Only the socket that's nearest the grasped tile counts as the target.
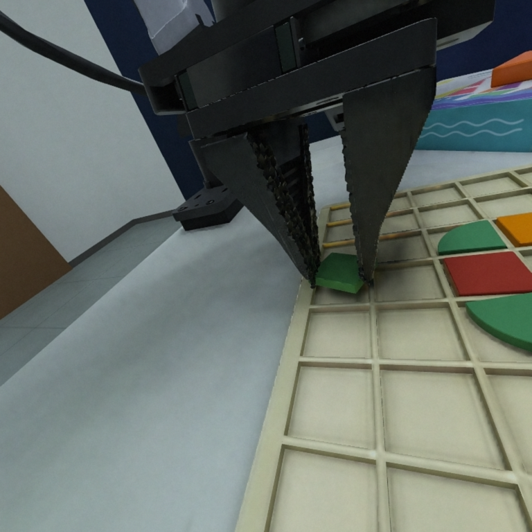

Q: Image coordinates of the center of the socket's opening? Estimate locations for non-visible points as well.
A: [339, 284]

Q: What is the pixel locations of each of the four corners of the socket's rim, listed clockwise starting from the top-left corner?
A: [316, 271], [367, 266], [369, 302], [309, 304]

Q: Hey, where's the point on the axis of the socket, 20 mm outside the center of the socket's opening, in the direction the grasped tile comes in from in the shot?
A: [332, 252]

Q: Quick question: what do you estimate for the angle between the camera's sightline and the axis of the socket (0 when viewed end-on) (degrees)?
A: 51

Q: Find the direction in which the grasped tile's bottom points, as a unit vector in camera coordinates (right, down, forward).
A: [0.26, 0.85, 0.45]

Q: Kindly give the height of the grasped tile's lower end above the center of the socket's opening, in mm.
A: 3.6

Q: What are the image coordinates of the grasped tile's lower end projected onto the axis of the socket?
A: [338, 279]

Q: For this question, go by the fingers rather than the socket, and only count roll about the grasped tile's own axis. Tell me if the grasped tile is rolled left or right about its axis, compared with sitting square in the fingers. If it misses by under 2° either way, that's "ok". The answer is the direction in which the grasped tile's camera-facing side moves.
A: left

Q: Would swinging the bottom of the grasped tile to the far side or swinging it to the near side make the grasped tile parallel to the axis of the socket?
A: far side

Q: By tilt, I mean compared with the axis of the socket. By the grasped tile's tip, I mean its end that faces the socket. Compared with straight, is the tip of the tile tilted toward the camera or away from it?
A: The tip is tilted 5° toward the camera.

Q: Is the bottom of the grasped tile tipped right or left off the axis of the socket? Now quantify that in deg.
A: 3° left

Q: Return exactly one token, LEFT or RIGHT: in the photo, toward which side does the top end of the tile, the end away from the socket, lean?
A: RIGHT

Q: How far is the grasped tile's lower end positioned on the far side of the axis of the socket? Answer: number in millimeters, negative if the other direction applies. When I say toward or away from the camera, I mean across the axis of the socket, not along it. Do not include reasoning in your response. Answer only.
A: 3.3

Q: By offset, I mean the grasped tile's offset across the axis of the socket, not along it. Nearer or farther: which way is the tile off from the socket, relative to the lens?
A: Farther

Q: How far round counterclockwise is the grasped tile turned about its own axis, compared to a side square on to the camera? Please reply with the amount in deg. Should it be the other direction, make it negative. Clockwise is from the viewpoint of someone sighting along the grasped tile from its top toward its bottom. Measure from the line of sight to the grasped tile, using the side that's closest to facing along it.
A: -31

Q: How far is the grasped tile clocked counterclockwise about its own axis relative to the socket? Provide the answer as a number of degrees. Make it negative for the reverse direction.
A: -24

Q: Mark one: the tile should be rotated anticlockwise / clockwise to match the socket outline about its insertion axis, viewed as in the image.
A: anticlockwise
